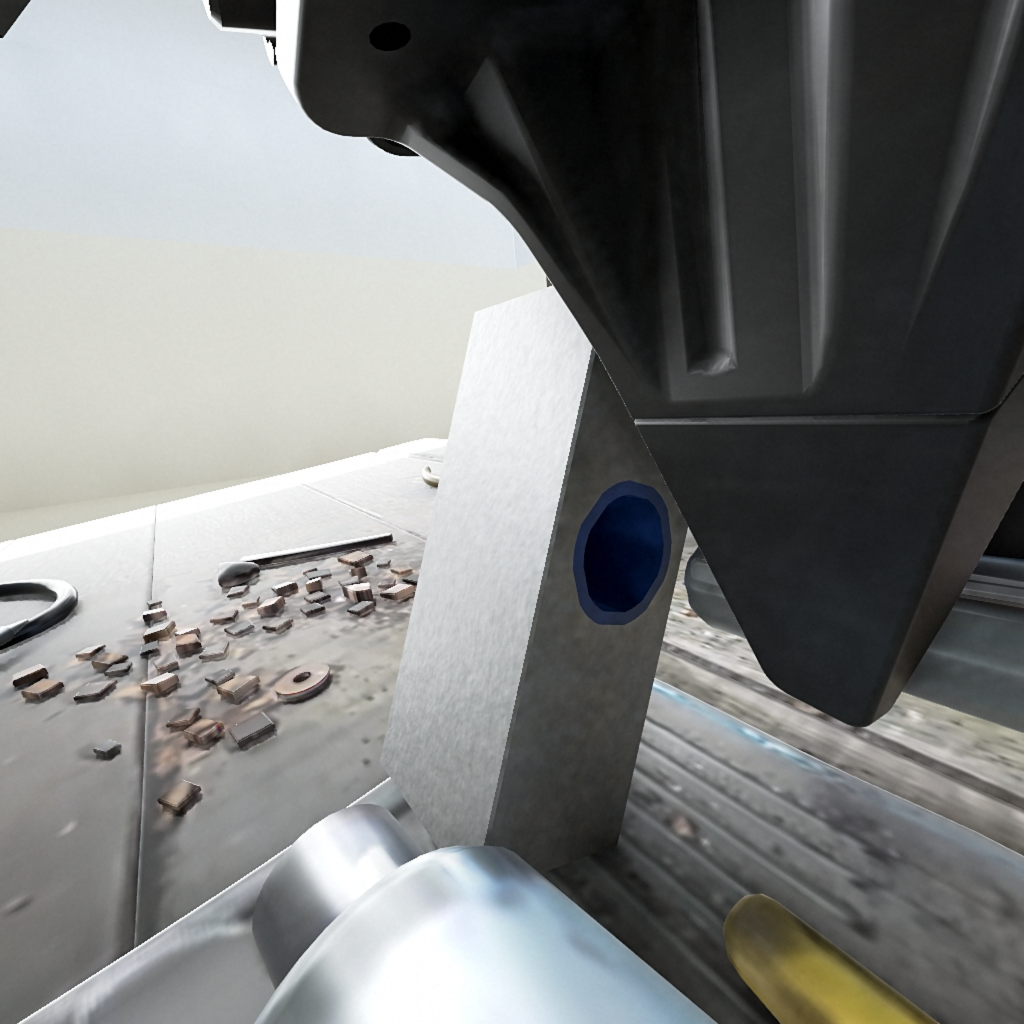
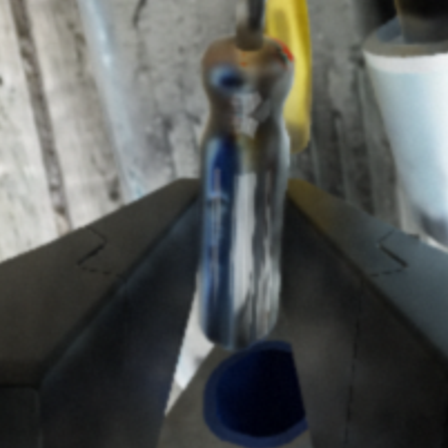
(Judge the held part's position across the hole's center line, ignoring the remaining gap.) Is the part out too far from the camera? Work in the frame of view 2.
Yes

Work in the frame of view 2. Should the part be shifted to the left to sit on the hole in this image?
No

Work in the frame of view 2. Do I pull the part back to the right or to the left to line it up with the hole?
right

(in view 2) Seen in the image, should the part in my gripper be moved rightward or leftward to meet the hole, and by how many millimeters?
Rightward, 4.0 mm

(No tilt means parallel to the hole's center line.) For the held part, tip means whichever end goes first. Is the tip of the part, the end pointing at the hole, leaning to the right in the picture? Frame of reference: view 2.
No

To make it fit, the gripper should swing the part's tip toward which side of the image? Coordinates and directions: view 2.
Right

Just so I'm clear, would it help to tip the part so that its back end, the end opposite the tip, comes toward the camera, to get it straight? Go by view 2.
No

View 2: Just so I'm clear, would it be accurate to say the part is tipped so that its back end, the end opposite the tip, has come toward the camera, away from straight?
Yes
